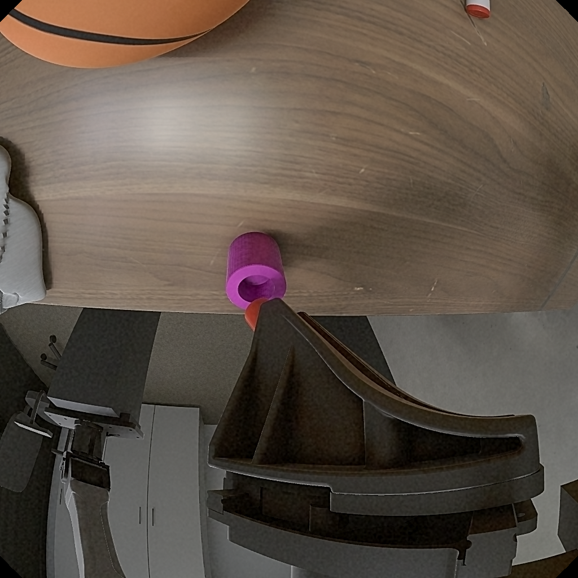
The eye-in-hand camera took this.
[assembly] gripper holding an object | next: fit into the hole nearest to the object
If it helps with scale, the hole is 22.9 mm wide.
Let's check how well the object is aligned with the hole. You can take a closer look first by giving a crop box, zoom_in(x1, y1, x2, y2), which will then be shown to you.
zoom_in(220, 250, 320, 350)
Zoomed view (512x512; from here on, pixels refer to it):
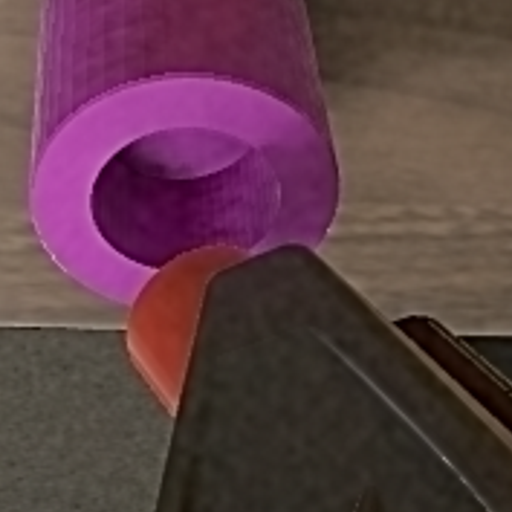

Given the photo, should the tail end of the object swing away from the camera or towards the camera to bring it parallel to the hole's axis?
away

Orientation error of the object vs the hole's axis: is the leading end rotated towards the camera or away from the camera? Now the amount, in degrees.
away, 11.0°

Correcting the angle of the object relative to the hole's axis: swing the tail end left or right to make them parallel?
left

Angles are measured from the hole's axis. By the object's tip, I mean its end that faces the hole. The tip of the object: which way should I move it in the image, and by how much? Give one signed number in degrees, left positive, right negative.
-21.5°
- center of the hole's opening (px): (185, 202)
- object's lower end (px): (201, 316)
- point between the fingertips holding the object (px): (323, 294)
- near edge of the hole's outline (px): (179, 127)
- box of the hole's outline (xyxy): [90, 127, 280, 271]
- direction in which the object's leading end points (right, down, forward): [-0.49, -0.44, 0.75]

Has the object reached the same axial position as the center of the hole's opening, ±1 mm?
no
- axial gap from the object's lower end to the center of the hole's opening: 19.0 mm
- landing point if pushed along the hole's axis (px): (192, 203)
